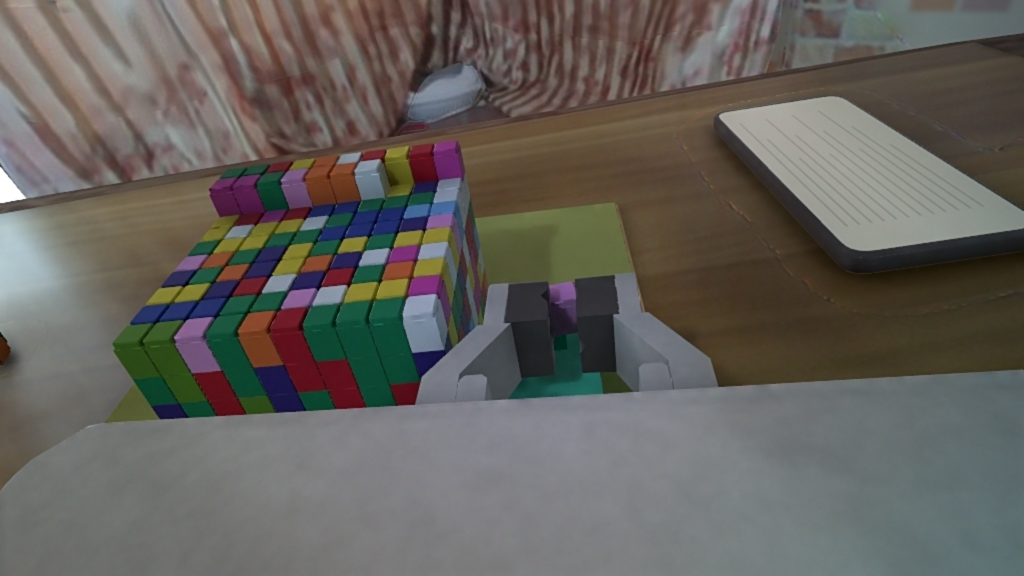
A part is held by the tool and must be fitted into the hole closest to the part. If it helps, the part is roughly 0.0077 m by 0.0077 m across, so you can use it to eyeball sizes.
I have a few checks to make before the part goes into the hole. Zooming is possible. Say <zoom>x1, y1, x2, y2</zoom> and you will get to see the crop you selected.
<zoom>490, 250, 640, 400</zoom>
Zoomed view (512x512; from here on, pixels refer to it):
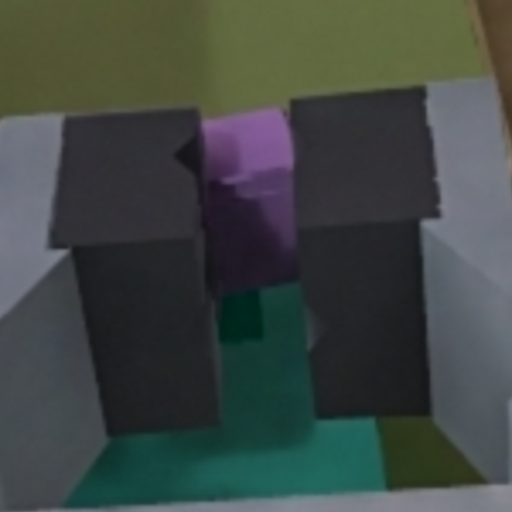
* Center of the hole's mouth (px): [211, 312]
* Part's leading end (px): [258, 255]
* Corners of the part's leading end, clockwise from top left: [201, 231], [298, 213], [318, 279], [218, 298]
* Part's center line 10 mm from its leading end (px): [246, 157]
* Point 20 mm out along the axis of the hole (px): [185, 119]
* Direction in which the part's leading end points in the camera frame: [0.15, 0.76, 0.63]
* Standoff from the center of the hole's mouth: 13 mm
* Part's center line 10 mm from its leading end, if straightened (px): [246, 150]
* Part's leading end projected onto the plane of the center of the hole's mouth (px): [273, 378]

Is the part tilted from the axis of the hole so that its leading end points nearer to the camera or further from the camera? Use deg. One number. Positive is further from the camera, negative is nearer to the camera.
4

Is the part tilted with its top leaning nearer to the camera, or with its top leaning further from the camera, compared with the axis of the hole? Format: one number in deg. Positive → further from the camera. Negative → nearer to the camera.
-4

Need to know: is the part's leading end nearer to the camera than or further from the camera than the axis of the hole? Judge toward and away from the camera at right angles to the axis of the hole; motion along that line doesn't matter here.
Nearer

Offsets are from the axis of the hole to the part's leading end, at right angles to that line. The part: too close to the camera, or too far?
Too close

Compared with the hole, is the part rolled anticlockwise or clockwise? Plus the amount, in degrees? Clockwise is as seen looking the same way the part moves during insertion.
Anticlockwise, 7 degrees

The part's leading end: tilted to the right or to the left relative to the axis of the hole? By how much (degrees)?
0 degrees

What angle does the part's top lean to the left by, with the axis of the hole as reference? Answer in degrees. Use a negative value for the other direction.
0

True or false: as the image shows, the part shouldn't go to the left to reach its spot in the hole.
False
